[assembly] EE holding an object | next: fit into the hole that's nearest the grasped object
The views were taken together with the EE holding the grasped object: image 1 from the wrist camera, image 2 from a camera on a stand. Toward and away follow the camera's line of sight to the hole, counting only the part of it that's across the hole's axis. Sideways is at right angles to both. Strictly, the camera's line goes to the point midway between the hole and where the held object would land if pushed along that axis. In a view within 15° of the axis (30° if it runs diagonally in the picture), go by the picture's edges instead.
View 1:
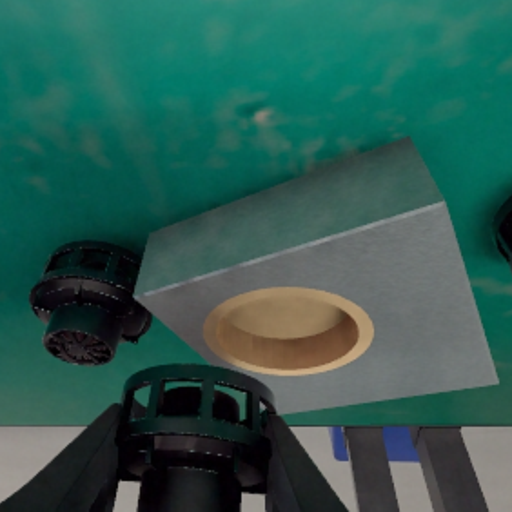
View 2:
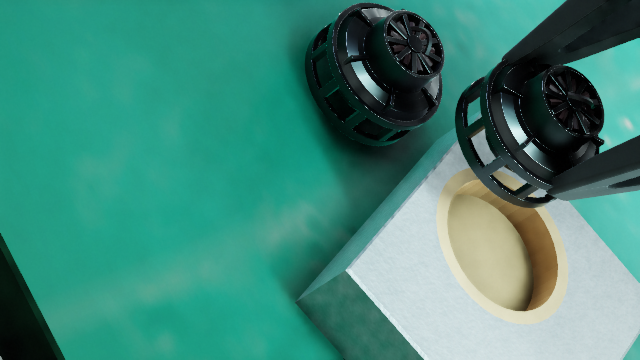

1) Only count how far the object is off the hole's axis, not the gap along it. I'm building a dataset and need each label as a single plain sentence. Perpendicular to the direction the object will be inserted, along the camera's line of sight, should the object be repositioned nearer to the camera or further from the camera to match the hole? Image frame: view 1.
It should be repositioned nearer to the camera.
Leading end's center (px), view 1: (199, 397)
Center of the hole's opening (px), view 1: (285, 337)
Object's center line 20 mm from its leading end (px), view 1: (190, 496)
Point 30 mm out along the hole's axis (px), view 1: (295, 463)
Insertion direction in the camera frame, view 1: [0.07, -0.65, 0.76]
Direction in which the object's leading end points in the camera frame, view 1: [0.07, -0.66, 0.75]
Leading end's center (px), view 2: (510, 143)
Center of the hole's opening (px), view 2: (503, 244)
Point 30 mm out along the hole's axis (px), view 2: (576, 200)
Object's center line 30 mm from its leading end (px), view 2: (583, 94)
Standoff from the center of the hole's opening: 17.1 mm
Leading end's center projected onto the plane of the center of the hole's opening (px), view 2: (470, 169)
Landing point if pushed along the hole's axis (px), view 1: (205, 334)
